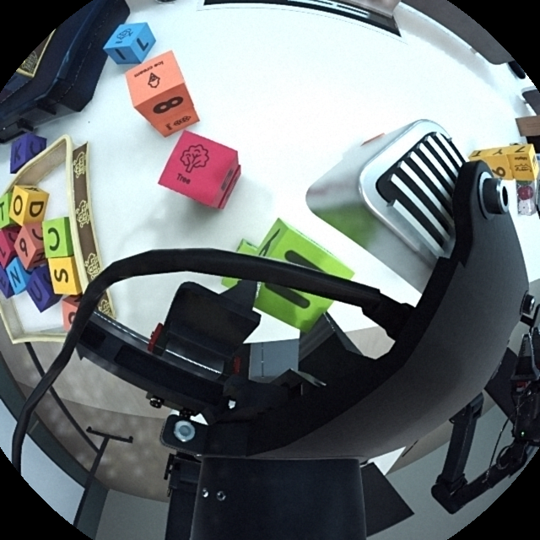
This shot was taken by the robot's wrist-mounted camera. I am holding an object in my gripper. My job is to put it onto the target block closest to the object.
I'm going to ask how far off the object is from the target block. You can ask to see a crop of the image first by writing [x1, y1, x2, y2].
[180, 130, 400, 350]
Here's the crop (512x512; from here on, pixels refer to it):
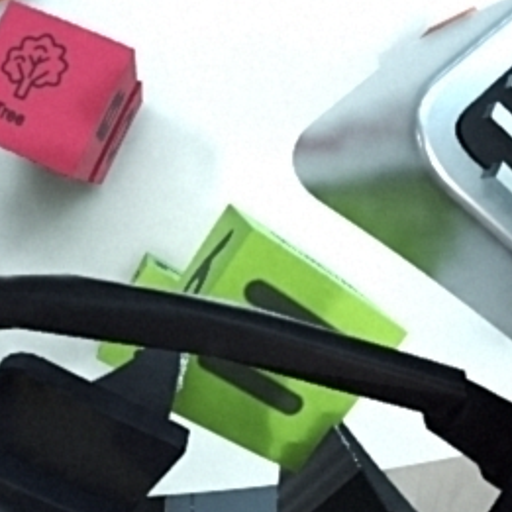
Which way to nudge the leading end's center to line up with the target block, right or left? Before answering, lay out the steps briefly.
Leading end at [250, 303], target block at [169, 337]
Gap along the axis ≈ 58.9 mm
Pushed straight on, it lands at [224, 275]
Its miss has a component of 55.5 px right
Scale that way ≈ 2.23 px/mm
Offset = 55.5 / 2.23 = 24.9 mm
Answer: Left
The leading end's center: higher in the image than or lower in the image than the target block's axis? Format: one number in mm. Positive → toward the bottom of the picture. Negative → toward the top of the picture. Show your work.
Leading end at [250, 303], target block at [169, 337]
Gap along the axis ≈ 58.9 mm
Pushed straight on, it lands at [224, 275]
Its miss has a component of 60.5 px toward the top of the picture
Scale that way ≈ 2.19 px/mm
Offset = 60.5 / 2.19 = 27.6 mm
Answer: -27.6
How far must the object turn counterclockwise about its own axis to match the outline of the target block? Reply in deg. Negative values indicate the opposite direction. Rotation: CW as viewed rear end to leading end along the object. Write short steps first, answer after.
Across its leading end, its midline runs from [210, 362] to [291, 242]
Matched to the target block, that would run from [211, 362] to [290, 241]
So it's rolled about 1° clockwise
Answer: 1
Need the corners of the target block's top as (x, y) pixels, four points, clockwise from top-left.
[147, 262], [243, 316], [189, 406], [94, 358]
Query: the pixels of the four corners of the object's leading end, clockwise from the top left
[229, 201], [348, 281], [267, 393], [148, 327]
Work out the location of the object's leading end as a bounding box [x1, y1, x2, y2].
[148, 201, 348, 393]
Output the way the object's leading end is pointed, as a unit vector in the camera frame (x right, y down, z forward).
[-0.08, -0.35, 0.94]
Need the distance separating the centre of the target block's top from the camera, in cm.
23.3 cm
